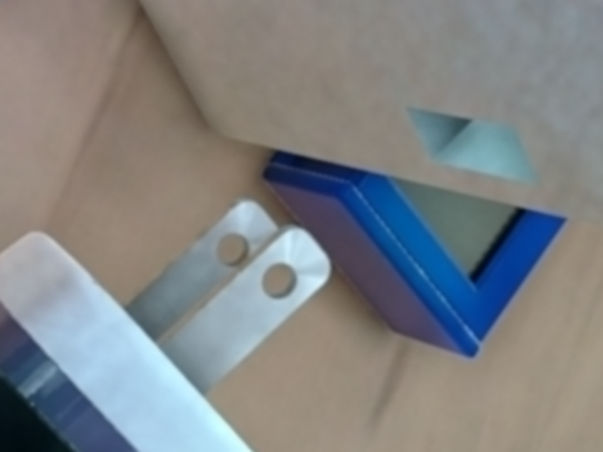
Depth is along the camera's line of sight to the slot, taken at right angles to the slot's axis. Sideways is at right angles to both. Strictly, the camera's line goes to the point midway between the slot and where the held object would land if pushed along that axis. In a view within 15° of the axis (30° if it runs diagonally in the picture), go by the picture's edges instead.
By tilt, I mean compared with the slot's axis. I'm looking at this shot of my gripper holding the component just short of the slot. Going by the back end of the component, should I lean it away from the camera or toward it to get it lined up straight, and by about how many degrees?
Toward the camera, 16°

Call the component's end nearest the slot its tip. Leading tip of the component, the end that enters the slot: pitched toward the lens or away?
Toward the lens

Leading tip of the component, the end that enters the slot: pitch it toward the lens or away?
Away

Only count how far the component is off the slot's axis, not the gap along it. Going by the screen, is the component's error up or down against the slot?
The error is up on the screen.

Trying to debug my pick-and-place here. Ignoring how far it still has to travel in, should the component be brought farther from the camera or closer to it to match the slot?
Closer

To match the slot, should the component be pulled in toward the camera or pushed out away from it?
Pulled in
